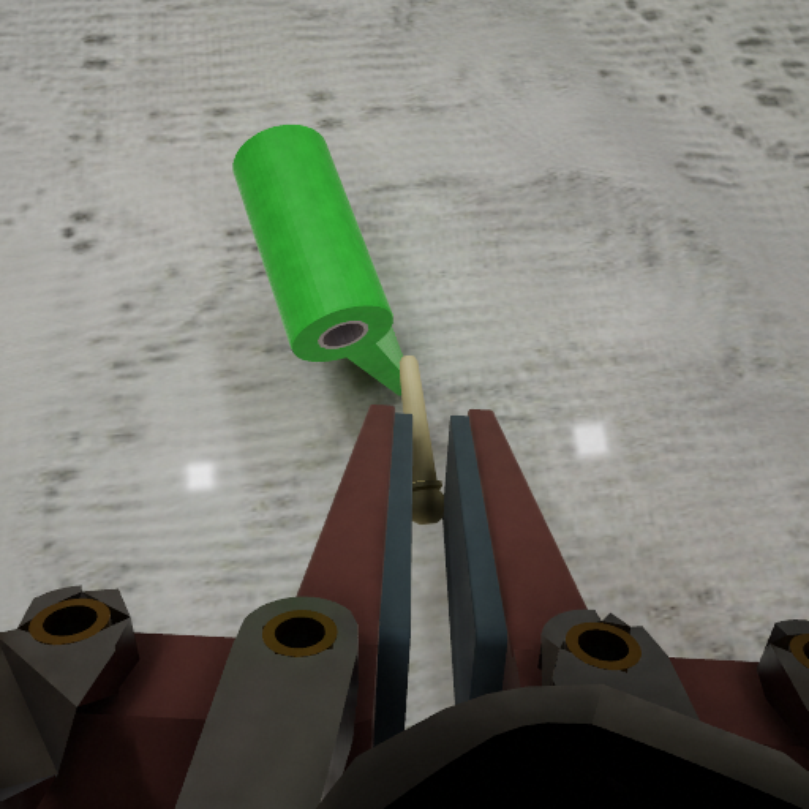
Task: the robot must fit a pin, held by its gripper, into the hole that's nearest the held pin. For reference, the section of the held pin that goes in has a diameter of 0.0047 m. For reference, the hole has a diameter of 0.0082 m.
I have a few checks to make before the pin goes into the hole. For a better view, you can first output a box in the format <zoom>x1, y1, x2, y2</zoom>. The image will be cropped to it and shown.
<zoom>210, 240, 510, 540</zoom>
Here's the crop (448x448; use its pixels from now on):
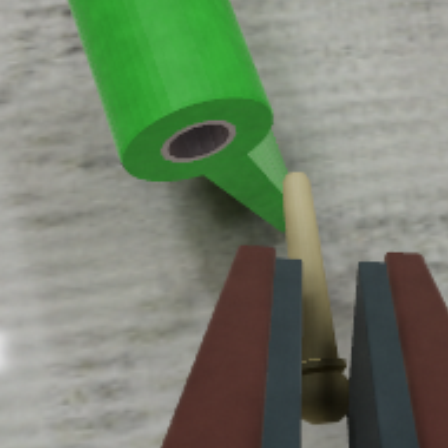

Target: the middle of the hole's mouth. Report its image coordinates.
(198, 141)

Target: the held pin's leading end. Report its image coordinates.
(295, 175)

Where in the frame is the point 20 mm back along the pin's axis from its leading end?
(315, 337)

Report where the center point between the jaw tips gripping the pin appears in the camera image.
(325, 344)

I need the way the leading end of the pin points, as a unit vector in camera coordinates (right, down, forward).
[-0.12, -0.97, 0.23]

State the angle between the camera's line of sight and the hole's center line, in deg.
64°

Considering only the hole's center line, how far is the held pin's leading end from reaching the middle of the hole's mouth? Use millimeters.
10.4 mm

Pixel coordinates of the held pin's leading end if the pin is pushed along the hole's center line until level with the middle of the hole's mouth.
(267, 103)

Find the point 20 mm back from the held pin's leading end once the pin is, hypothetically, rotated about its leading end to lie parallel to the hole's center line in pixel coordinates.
(353, 324)

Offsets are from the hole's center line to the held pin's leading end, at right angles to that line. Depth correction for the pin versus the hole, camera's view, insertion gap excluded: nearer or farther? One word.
farther

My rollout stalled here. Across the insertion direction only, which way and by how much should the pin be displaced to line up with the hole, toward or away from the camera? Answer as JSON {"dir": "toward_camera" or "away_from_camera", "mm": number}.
{"dir": "away_from_camera", "mm": 3.4}

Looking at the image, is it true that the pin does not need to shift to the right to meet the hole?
Yes

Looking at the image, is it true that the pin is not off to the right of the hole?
No

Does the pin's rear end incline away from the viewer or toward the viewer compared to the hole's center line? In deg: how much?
Away, 6°

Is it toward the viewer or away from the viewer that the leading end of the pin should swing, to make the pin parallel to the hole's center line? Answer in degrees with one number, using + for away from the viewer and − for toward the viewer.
+6

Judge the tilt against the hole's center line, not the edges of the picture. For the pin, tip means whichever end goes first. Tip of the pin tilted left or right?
Right

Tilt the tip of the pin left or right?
Left
